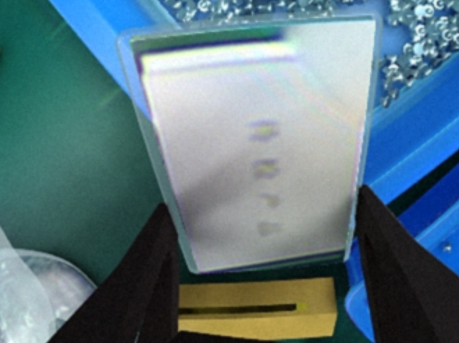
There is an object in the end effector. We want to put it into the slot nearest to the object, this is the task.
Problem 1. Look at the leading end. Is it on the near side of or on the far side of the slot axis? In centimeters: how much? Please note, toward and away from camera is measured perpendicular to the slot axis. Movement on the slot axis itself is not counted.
Near side, 0.62 cm
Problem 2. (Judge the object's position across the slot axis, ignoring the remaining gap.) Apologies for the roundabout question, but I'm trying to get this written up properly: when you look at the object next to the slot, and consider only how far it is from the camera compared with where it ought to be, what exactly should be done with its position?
Move it farther from the camera
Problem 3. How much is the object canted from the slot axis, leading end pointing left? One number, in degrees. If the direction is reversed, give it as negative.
0
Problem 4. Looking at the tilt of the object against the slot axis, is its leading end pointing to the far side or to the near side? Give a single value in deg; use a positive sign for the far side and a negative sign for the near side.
-1
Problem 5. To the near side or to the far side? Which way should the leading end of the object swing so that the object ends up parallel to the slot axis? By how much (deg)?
Far side, 1°
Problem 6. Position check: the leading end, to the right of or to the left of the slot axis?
Right
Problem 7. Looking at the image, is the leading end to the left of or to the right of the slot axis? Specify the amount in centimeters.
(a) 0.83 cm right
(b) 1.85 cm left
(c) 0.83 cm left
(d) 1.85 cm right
d
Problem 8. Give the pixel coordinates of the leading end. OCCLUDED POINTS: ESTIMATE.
(269, 267)
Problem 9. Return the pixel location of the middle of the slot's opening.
(231, 310)
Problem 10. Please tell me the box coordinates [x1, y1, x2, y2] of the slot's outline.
[167, 303, 297, 314]
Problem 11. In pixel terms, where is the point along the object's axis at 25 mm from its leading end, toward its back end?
(266, 229)
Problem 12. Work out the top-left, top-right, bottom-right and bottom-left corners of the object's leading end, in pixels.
(191, 269), (346, 257), (347, 263), (191, 275)
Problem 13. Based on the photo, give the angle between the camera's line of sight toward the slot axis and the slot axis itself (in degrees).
24°
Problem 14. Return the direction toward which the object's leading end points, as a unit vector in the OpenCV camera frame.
[0.08, 0.70, 0.71]
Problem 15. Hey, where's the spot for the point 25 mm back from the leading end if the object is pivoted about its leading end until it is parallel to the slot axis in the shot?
(265, 230)
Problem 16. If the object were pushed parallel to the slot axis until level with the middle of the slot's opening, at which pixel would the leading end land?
(273, 314)
